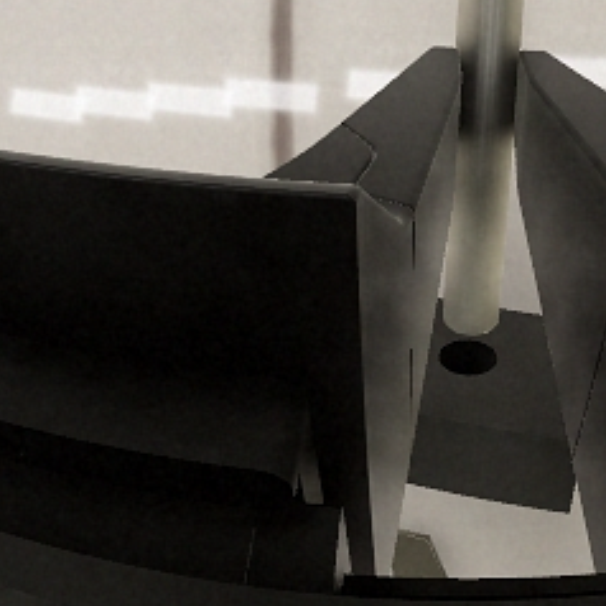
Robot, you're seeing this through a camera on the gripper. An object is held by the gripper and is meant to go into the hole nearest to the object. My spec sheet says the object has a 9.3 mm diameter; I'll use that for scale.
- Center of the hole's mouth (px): x=468, y=357
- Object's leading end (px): x=470, y=321
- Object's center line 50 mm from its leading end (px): x=488, y=41
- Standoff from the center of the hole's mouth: 0.0103 m
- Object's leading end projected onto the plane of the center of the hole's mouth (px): x=467, y=366
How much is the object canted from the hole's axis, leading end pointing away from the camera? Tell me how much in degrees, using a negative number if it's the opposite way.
1
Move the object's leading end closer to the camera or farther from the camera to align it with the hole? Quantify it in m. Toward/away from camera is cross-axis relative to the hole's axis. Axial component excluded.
Farther, 0.0028 m
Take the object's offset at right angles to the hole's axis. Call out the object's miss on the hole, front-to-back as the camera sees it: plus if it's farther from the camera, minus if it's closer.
-2.8 mm
